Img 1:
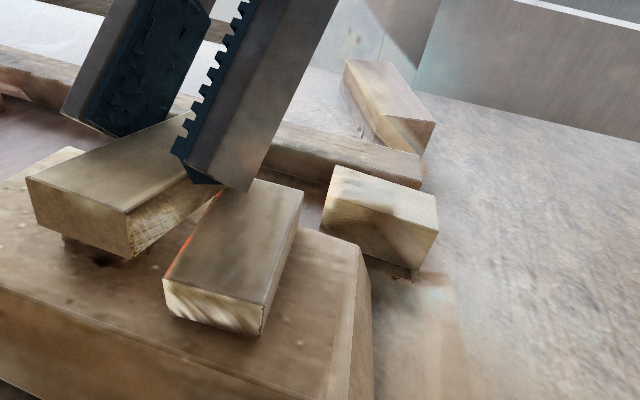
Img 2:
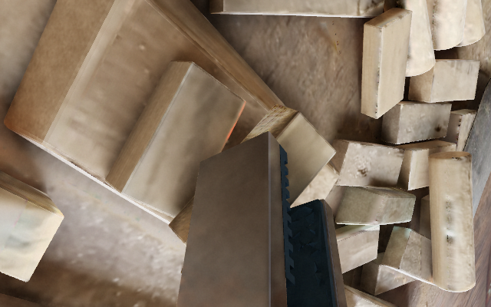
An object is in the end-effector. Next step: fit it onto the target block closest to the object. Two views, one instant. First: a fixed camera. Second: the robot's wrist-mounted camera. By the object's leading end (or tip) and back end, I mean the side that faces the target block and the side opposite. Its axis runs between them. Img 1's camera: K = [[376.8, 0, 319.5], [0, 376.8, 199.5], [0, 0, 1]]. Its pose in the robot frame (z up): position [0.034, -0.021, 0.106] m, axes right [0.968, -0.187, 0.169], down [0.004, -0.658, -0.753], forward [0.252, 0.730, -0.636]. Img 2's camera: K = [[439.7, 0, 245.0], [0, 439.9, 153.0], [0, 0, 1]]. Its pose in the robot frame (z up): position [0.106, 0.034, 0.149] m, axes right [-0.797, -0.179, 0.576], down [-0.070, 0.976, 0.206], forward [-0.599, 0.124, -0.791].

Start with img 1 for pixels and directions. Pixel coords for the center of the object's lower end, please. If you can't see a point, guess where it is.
(168, 190)
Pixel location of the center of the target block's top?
(244, 227)
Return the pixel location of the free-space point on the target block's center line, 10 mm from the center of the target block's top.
(245, 199)
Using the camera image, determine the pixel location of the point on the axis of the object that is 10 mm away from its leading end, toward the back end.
(167, 157)
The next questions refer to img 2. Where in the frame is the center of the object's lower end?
(244, 179)
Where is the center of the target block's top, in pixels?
(188, 145)
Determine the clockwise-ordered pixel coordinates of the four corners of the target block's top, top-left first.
(192, 59), (249, 101), (185, 224), (118, 195)
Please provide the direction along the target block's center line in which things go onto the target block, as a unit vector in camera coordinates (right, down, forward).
[-0.58, -0.21, 0.79]
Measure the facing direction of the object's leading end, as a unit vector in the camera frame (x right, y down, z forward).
[-0.52, -0.29, 0.80]
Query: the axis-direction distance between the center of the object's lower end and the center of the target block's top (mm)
5 mm
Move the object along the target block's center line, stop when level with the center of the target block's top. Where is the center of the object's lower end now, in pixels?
(235, 175)
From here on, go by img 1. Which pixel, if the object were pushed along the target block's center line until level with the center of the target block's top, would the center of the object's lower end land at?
(170, 205)
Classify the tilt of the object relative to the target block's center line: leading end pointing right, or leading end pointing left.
Left
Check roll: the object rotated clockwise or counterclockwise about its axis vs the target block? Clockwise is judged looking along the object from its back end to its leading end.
Clockwise
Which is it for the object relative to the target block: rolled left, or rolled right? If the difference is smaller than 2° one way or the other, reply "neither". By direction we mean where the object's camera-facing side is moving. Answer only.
Left
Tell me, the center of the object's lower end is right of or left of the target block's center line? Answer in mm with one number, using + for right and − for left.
-19
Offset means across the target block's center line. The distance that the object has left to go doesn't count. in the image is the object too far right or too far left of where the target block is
too far left
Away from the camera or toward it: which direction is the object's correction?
Toward the camera.
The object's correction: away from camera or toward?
Toward the camera.
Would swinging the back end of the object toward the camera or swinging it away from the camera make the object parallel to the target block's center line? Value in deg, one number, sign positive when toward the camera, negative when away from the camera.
5
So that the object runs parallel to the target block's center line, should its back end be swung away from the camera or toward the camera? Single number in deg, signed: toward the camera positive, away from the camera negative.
5
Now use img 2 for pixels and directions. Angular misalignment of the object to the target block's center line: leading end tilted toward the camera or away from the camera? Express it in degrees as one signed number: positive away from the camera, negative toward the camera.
1
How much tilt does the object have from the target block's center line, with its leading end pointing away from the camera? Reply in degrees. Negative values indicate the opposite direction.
1
